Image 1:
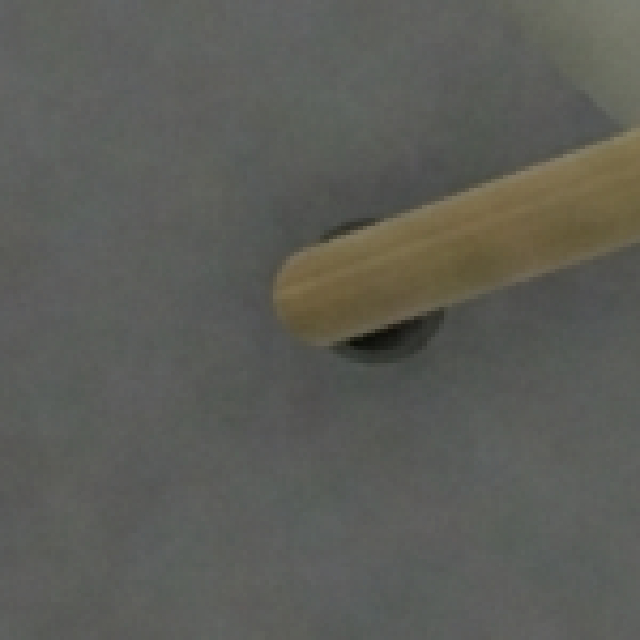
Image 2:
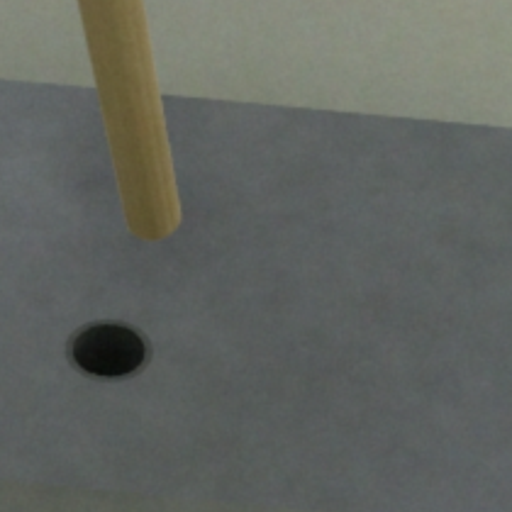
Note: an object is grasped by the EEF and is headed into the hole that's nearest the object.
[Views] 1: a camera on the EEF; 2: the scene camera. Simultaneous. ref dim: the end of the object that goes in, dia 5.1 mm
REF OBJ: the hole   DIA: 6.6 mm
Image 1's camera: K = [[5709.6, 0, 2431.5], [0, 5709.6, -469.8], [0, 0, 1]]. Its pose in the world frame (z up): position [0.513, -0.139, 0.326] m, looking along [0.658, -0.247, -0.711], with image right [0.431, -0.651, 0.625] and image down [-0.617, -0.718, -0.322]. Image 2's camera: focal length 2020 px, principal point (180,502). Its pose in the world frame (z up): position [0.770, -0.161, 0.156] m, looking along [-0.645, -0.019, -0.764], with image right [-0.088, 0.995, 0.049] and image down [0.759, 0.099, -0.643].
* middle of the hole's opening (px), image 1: (374,291)
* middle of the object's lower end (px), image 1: (310,299)
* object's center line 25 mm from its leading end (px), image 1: (591,202)
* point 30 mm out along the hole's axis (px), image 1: (595,154)
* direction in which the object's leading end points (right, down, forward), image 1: [-0.77, 0.27, 0.58]
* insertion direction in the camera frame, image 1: [-0.62, 0.32, 0.71]
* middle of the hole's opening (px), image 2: (108,350)
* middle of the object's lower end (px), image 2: (154,224)
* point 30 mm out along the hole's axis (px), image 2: (117,84)
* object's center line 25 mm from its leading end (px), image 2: (112,10)
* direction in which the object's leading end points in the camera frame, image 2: [0.12, 0.56, 0.82]
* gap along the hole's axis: 10 mm
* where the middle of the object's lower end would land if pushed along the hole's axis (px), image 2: (150,301)
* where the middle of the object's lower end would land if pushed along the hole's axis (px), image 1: (245,340)
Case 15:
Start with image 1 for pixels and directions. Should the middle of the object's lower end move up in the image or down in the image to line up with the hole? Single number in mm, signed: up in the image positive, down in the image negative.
4
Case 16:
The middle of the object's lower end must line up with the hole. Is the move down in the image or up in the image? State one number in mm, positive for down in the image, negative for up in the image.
-4
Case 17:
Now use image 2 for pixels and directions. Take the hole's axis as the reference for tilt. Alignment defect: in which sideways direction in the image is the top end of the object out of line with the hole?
Left
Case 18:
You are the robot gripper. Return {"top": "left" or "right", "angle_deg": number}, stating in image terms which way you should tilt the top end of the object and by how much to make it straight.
{"top": "right", "angle_deg": 10}
